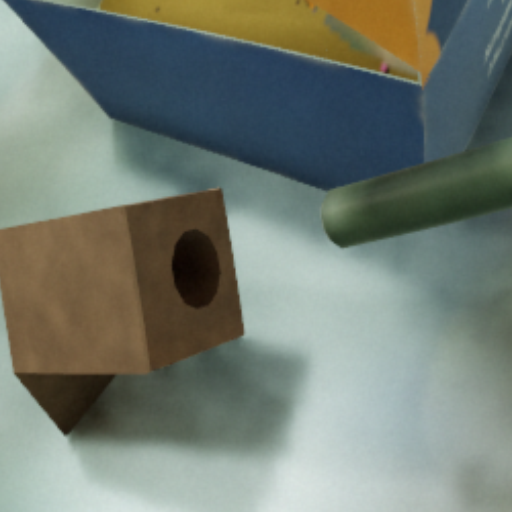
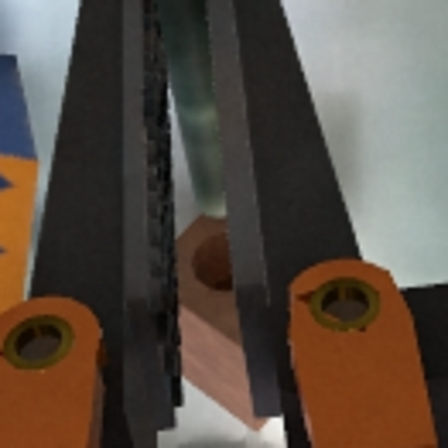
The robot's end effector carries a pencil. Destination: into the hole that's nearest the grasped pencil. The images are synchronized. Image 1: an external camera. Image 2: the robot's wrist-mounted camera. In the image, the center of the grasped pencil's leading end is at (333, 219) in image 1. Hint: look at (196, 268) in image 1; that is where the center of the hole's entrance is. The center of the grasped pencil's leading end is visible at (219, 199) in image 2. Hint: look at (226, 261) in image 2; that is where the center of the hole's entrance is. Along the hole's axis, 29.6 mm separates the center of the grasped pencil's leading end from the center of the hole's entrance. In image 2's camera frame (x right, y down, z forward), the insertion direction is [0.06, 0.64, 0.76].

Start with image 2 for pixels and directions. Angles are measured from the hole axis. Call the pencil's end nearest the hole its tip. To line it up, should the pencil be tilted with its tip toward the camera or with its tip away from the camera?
Tilt it 4° with its tip toward the camera.

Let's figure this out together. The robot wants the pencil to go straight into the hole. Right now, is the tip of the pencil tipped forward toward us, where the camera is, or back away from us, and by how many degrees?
Back away from us, 4 degrees.

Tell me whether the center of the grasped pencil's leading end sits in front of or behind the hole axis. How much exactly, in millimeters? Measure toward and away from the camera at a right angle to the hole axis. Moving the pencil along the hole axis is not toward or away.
7.1 mm in front

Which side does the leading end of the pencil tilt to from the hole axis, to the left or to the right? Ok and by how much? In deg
1° right

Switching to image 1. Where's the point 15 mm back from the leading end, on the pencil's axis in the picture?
(426, 195)

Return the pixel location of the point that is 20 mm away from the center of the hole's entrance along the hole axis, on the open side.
(299, 255)

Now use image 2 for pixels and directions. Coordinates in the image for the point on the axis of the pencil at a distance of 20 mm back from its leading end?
(206, 130)

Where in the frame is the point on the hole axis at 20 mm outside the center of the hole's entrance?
(217, 199)

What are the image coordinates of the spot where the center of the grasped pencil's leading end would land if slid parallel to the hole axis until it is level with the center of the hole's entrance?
(231, 293)

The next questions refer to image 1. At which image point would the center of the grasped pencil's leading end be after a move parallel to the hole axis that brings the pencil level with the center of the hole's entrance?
(172, 245)

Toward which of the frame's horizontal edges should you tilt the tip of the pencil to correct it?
Toward the top edge

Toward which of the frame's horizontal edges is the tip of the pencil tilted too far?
Toward the bottom edge
